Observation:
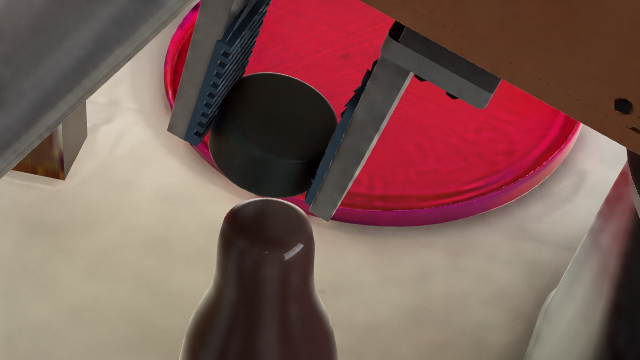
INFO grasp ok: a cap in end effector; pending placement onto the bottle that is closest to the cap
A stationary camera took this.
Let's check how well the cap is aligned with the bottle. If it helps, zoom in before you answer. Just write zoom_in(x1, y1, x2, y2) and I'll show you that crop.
zoom_in(170, 70, 390, 290)
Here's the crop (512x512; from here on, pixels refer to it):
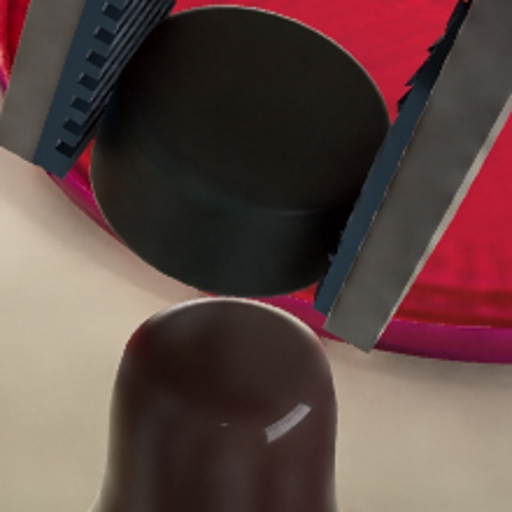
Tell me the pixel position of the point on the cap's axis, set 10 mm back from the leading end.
(246, 134)
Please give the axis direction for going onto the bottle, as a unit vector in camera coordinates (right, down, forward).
[-0.06, 0.75, 0.66]
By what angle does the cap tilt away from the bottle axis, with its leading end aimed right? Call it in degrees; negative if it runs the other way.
-13
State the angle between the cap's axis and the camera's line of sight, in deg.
45
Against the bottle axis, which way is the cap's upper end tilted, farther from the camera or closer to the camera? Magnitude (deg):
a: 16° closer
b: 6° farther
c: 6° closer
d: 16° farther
c
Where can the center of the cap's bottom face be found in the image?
(224, 193)
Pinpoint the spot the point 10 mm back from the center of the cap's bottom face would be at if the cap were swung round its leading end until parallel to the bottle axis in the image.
(227, 125)
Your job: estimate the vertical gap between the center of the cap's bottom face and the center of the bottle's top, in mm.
27
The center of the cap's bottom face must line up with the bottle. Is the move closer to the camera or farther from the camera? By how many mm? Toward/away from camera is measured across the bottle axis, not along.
2 mm farther
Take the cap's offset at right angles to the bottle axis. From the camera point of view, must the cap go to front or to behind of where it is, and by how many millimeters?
To behind, 2 mm
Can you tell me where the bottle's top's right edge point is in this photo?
(317, 359)
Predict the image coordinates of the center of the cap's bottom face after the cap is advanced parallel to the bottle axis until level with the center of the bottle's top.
(214, 367)
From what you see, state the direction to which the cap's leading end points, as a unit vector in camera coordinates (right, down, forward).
[-0.28, 0.65, 0.71]
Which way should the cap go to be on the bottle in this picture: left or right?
right
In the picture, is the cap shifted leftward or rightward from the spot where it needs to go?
It's shifted leftward.
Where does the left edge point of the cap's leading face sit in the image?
(87, 164)
